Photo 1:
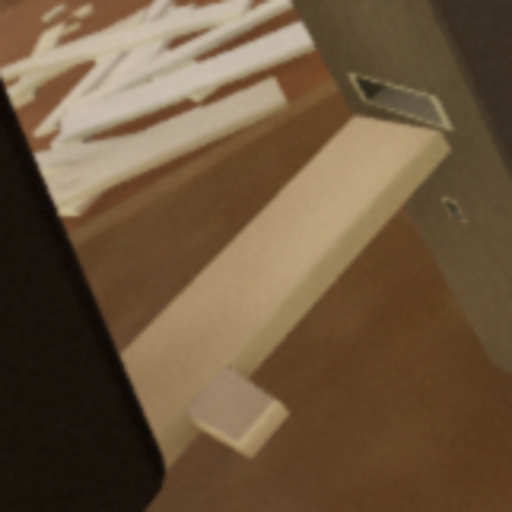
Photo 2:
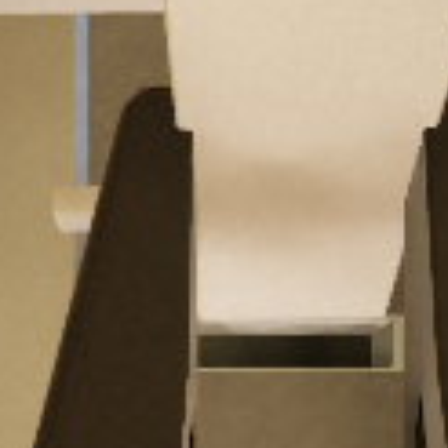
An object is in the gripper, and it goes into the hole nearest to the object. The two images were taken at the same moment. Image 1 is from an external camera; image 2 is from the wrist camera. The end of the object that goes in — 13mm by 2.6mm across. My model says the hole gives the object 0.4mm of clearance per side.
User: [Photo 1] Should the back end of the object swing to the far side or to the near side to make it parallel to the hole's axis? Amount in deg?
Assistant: 3° to the far side
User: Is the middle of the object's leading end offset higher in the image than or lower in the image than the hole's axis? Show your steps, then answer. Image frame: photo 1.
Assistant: Leading end at (401, 130), hole at (396, 99)
Gap along the axis ≈ 1.2 mm
Pushed straight in, it lands at (410, 122)
Its miss has a component of 26.8 px toward the bottom of the picture
Scale that way ≈ 10.24 px/mm
Offset = 26.8 / 10.24 = 2.6 mm
Answer: lower
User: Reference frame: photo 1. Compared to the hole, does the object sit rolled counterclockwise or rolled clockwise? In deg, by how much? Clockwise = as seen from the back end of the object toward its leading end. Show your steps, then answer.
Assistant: Across its leading end, its midline runs from (395, 120) to (407, 139)
Matched to the hole, that would run from (395, 120) to (407, 139)
So it's rolled about 0°
Answer: 0°
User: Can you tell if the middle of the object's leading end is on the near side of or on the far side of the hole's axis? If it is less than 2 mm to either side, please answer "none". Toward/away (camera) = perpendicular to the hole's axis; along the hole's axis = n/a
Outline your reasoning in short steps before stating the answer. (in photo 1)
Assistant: Leading end at (401, 130), hole at (396, 99)
Gap along the axis ≈ 1.2 mm
Pushed straight in, it lands at (410, 122)
Its miss has a component of 4.0 px to the far side
Scale that way ≈ 3.71 px/mm
Offset = 4.0 / 3.71 = 1.1 mm
Answer: none
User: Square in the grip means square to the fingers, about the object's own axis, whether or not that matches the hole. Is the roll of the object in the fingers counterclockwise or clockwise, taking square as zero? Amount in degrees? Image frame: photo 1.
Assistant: 1° counterclockwise
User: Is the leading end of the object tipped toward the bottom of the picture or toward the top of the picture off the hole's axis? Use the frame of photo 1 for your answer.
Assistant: up
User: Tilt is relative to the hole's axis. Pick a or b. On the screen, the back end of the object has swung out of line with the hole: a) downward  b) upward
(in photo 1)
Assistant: a
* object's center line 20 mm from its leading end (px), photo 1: (259, 283)
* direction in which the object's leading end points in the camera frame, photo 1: [0.63, -0.66, 0.41]
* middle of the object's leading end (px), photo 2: (290, 300)
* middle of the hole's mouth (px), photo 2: (294, 343)
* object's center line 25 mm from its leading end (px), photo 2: (293, 218)
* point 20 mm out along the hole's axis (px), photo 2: (330, 312)
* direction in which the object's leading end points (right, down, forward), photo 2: [0.00, 0.24, 0.97]
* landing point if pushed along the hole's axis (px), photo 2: (289, 302)
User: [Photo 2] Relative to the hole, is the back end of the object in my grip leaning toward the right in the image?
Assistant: No
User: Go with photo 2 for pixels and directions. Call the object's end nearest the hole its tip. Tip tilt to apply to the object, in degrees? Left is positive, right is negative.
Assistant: +6°
